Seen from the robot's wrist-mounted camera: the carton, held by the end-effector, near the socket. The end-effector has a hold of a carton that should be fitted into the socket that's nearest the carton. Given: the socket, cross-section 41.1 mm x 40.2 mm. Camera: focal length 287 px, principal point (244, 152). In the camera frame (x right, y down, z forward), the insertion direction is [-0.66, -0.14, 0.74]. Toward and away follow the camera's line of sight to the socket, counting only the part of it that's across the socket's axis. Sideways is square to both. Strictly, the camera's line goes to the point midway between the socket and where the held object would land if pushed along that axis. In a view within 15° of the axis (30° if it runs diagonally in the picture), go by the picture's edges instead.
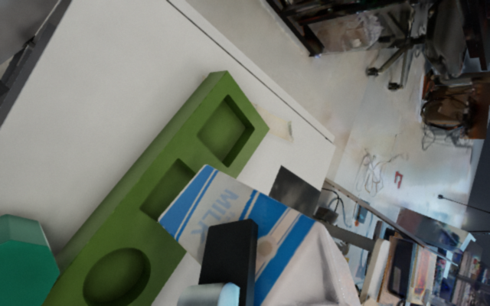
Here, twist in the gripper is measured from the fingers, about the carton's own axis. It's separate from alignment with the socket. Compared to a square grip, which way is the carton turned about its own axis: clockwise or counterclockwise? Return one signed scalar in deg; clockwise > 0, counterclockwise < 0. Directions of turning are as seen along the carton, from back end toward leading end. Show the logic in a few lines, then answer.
Across its leading end, its midline runs from (177, 235) to (221, 181)
Square in the fingers, that would run from (178, 235) to (221, 181)
So it's rolled about 2° clockwise
Final answer: 2

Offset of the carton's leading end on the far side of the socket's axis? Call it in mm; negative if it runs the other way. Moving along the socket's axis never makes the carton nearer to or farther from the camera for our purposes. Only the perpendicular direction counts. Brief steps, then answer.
Leading end at (200, 207), socket at (179, 198)
Gap along the axis ≈ 35.3 mm
Pushed straight in, it lands at (172, 192)
Its miss has a component of 8.7 px closer to the camera
Scale that way ≈ 1.26 px/mm
Offset = 8.7 / 1.26 = 6.9 mm
Final answer: -6.9

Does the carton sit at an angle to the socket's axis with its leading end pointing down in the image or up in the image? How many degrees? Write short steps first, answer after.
Leading end at (200, 207)
50 mm back along its center line: (259, 250)
If it were straight, that would be at (261, 238)
The difference has a component of 11.9 px down in the image
At about 2.29 px/mm, that's 11.9 / 2.29 = 5.2 mm
Its back end leans asin(5.2 / 50) = 6° that way, so its leading end points up in the image
Final answer: Up, 6 deg

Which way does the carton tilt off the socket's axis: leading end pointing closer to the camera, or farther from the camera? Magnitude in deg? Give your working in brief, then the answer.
If it were straight, the carton would be seen about 38° from end-on
It's seen about 41° from end-on
Its back end leans 41 - 38 = 3° farther from the camera, so its leading end points closer to the camera
Final answer: Closer, 3 deg

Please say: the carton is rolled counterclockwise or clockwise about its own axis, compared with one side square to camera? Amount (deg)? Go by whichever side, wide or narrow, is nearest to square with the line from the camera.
Clockwise, 4 deg

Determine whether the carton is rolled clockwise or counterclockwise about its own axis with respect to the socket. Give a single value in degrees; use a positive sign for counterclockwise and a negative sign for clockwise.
-2

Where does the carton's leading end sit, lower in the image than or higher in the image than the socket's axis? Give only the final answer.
Higher

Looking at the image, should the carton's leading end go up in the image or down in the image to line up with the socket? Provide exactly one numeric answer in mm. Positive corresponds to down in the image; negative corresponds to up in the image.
1.0
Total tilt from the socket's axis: 7 deg
